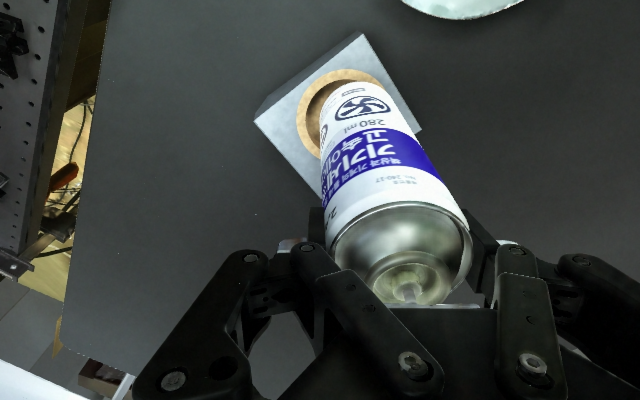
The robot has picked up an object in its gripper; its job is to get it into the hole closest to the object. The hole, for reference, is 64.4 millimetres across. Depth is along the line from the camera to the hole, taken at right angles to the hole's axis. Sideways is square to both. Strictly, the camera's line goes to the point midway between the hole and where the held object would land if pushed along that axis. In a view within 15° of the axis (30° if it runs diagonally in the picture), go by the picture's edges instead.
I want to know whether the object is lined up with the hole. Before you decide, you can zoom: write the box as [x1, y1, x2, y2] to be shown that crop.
[260, 0, 600, 340]
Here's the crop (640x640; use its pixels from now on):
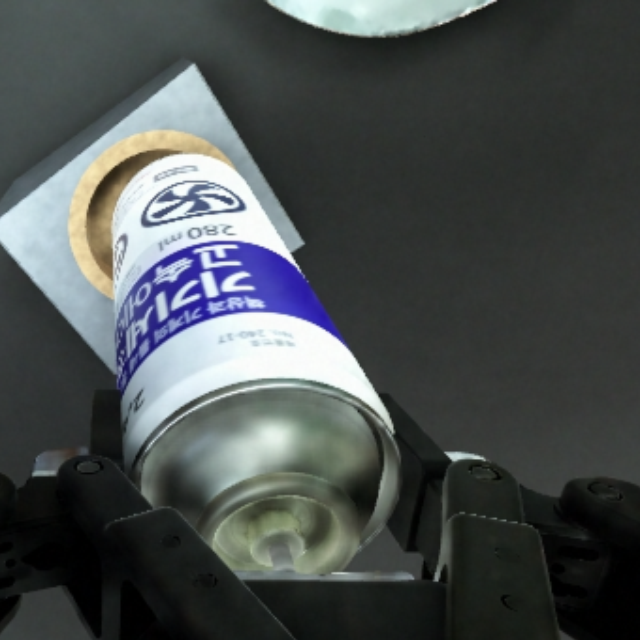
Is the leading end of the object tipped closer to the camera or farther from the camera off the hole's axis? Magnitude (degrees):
Closer, 1°
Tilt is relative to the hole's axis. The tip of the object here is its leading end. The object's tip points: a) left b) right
b
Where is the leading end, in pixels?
(183, 223)
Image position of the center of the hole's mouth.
(159, 225)
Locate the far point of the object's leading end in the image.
(213, 278)
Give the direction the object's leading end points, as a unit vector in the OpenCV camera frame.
[-0.01, -0.54, 0.84]
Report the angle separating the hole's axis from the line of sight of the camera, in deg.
18°
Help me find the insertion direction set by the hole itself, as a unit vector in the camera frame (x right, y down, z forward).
[-0.08, -0.49, 0.87]
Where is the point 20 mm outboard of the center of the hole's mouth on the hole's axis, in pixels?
(166, 239)
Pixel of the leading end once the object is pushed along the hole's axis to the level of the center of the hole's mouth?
(179, 217)
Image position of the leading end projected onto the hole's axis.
(162, 231)
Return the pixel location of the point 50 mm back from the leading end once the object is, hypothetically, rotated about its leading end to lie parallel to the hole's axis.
(207, 263)
